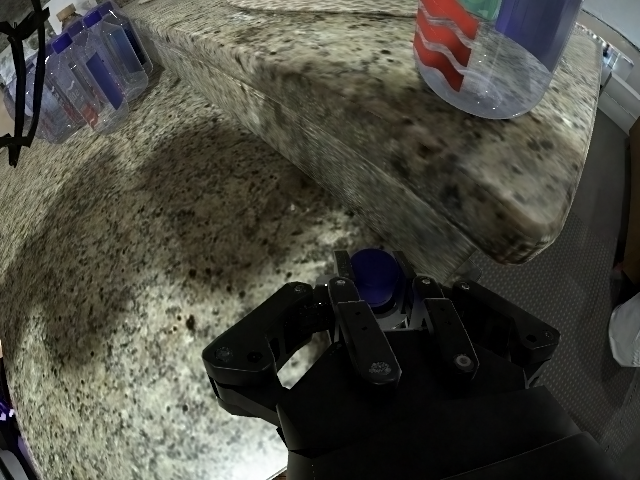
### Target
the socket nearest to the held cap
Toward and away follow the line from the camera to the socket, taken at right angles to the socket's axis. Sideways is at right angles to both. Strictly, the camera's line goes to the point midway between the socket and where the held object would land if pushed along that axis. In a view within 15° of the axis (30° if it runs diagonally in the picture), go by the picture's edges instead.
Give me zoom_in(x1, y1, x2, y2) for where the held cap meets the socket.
zoom_in(300, 230, 420, 350)
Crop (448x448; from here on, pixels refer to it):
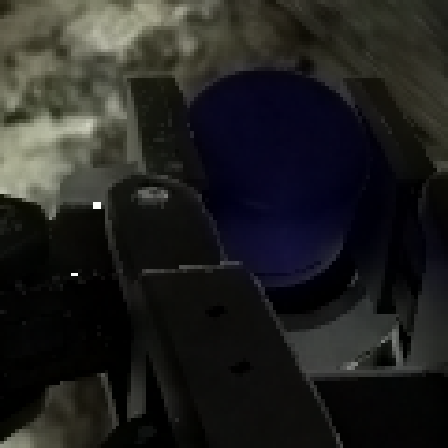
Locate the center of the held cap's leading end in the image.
(258, 211)
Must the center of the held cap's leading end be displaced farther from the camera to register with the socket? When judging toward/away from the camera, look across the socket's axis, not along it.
yes
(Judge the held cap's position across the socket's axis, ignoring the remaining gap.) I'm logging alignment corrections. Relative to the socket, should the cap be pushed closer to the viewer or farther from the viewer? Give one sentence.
It should be pushed farther from the viewer.
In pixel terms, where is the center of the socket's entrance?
(286, 230)
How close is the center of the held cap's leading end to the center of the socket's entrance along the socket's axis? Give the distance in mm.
17.8 mm
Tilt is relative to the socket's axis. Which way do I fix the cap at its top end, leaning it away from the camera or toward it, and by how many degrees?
Toward the camera, 19°
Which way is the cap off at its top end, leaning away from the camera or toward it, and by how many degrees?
Away from the camera, 19°
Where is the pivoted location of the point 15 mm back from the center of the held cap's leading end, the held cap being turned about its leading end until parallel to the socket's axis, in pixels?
(267, 182)
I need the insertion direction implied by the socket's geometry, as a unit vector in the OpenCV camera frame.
[0.08, 0.44, 0.89]
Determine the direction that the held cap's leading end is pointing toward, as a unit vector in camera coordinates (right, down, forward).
[0.00, 0.70, 0.71]
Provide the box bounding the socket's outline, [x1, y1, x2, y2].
[200, 149, 369, 314]
